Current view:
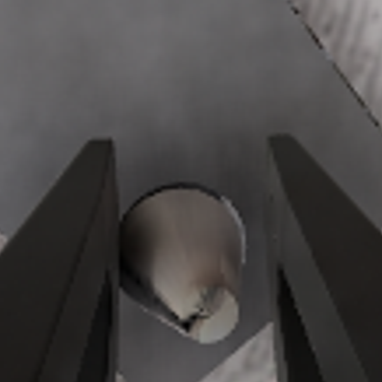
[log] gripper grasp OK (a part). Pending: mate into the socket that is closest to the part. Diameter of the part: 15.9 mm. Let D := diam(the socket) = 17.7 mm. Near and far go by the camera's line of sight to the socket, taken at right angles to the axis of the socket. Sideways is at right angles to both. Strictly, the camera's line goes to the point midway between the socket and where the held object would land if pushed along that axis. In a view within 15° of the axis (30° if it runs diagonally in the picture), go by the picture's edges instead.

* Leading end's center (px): (177, 252)
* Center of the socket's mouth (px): (179, 249)
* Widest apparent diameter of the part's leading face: 133 px
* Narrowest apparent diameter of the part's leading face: 123 px
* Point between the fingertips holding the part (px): (190, 175)
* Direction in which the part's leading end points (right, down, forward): [-0.19, -0.11, 0.97]
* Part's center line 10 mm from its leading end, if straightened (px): (195, 281)
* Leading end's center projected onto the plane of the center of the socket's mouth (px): (165, 231)

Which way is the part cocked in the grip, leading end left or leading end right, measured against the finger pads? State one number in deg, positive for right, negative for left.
-11

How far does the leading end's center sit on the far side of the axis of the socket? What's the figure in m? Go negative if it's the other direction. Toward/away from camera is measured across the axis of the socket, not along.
-0.0031
